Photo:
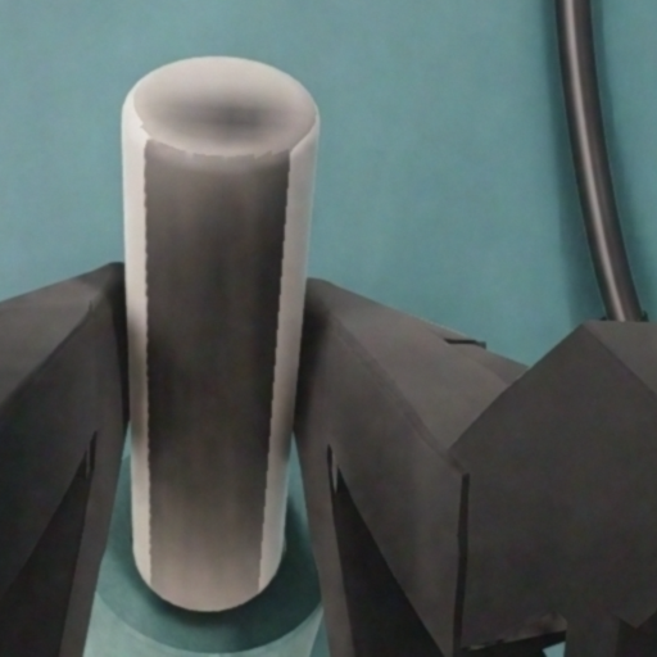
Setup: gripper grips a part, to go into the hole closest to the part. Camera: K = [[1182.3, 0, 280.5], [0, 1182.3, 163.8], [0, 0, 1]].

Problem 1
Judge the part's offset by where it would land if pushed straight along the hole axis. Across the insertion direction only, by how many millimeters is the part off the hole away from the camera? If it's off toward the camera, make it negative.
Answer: -4.5 mm
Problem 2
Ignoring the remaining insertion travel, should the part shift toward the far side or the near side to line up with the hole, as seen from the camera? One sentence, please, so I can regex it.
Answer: It should shift toward the far side.
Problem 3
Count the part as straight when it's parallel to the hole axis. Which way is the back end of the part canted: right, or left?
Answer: It's canted left.
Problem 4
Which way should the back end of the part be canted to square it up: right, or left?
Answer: It should be canted right.
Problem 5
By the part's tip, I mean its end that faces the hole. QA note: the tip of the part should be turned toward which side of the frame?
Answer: Left
